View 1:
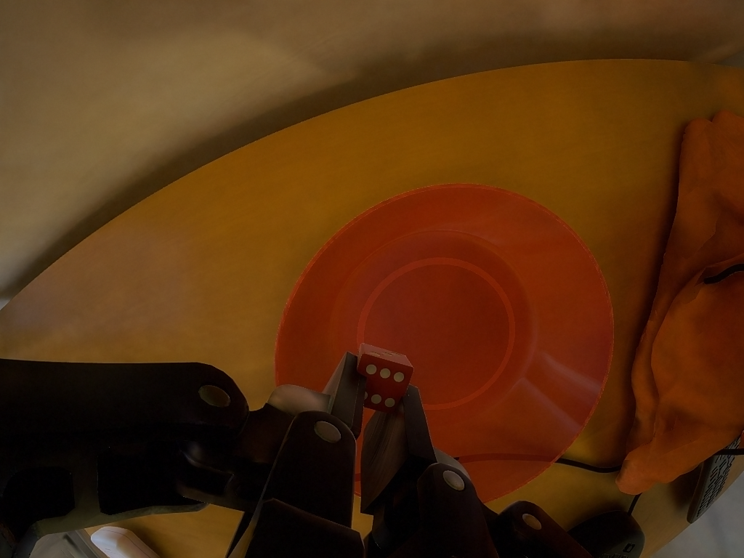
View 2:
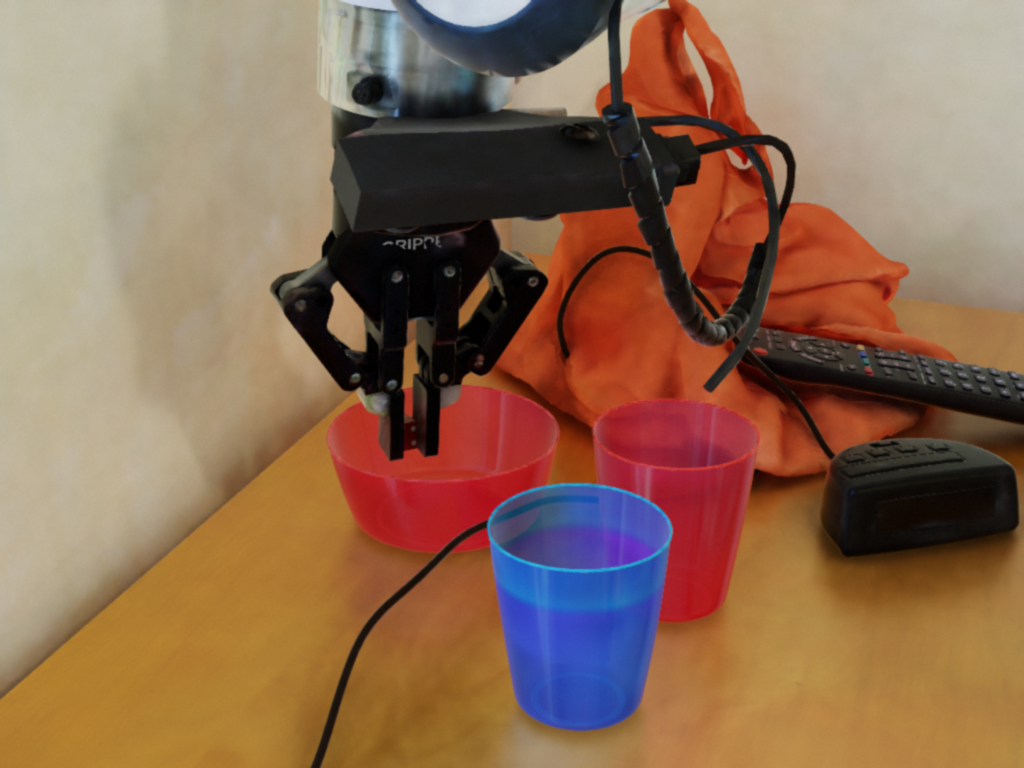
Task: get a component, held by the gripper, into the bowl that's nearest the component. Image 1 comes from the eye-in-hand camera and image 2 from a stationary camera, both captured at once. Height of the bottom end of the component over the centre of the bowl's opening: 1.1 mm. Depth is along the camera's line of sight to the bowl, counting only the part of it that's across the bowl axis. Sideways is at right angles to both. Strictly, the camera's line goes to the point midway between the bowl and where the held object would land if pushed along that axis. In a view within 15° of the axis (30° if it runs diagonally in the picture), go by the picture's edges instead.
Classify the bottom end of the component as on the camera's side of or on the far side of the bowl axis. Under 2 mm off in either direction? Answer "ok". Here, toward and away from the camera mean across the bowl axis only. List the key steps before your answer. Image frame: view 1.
View 1: leading end at (376, 370), bowl at (464, 375)
View 2: leading end at (401, 446), bowl at (442, 432)
Let g be the gap along the axis, d the offset away from view 1's camera, and s the offset to the right in view 1
s ≈ -24.9 mm
In view 1 it looks -16.4 mm out along the axis: 0.46 g + 0.86 d + 0.22 s = -16.4
In view 2 it looks -6.9 mm out along the axis: 0.91 g - 0.15 d + 0.39 s = -6.9
Solving: g = 0.9 mm, d = -13.2 mm
Final answer: camera's side
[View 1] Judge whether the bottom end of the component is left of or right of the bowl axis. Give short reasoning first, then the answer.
Leading end at (376, 370), bowl at (464, 375)
Gap along the axis ≈ 1.1 mm
Pushed straight in, it lands at (376, 369)
Its miss has a component of 79.9 px left
Scale that way ≈ 3.21 px/mm
Offset = 79.9 / 3.21 = 24.9 mm
Final answer: left
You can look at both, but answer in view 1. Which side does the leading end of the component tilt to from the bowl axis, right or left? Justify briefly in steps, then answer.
Leading end at (376, 370)
10 mm back along its center line: (379, 381)
If it were straight, that would be at (377, 383)
The difference has a component of 3.0 px right
At about 3.6 px/mm, that's 3.0 / 3.6 = 0.8 mm
Its tail end leans asin(0.8 / 10) = 5° that way, so its leading end points left
Final answer: left
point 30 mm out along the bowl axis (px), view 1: (496, 420)
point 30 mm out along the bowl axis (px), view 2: (442, 378)
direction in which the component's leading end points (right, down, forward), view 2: [0.02, 0.95, 0.31]
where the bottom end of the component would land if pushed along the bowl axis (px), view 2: (401, 448)
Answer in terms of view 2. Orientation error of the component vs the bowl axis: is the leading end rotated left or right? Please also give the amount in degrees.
right, 1°
